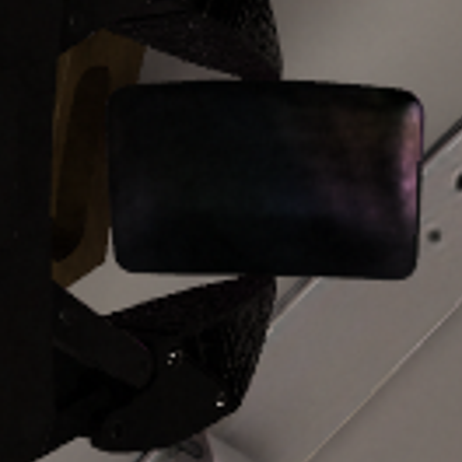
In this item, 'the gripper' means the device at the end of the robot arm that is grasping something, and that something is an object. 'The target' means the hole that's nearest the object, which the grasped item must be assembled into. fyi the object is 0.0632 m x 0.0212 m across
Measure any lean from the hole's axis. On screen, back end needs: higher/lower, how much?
Lower, 13.8°
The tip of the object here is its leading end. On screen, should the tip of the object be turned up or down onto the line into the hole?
up
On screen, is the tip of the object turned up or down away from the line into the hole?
down
